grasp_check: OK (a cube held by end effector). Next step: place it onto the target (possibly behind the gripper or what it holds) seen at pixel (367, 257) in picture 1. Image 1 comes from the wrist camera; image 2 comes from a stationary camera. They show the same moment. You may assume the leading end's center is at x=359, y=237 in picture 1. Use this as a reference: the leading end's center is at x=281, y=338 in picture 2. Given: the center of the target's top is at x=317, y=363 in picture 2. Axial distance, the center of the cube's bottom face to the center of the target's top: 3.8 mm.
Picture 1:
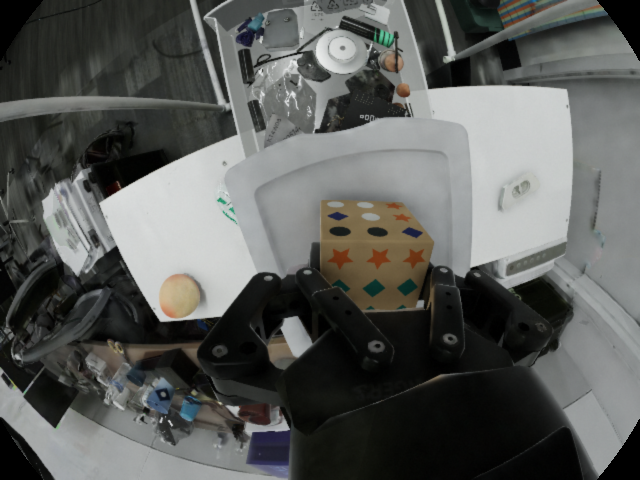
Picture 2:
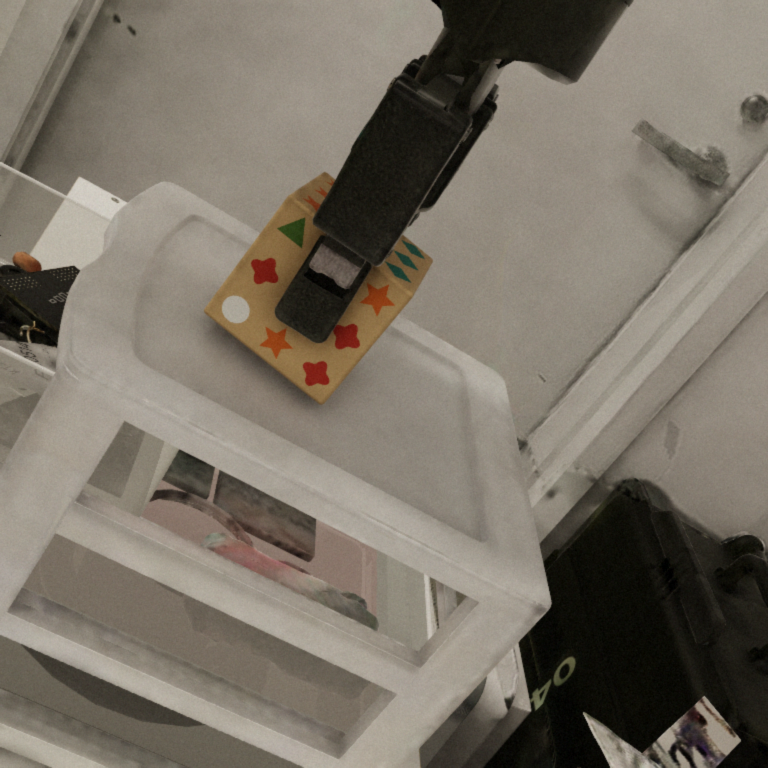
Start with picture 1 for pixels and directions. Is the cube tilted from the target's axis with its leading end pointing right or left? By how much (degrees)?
1 degree left

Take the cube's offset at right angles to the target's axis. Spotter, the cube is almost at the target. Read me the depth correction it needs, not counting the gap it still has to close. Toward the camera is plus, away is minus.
-19 mm

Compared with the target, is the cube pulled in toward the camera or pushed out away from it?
Pulled in

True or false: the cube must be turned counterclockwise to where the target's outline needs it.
True

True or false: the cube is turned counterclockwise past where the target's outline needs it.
False

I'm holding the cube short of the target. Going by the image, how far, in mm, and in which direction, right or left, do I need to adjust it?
2 mm, right

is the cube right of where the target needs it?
no

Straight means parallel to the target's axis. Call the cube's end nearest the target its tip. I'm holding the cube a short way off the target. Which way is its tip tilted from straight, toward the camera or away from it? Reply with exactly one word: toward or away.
toward
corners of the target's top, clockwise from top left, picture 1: x=251, y=178, x=444, y=140, x=447, y=312, x=305, y=338
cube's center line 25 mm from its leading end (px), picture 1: x=364, y=255
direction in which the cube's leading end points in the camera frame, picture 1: [0.00, -0.48, 0.88]
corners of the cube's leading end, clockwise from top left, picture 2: x=201, y=312, x=245, y=275, x=351, y=360, x=321, y=407
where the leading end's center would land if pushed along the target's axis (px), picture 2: x=276, y=345
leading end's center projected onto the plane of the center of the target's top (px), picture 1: x=359, y=235

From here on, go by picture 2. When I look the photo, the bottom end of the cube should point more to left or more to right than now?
right

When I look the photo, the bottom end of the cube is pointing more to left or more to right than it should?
left
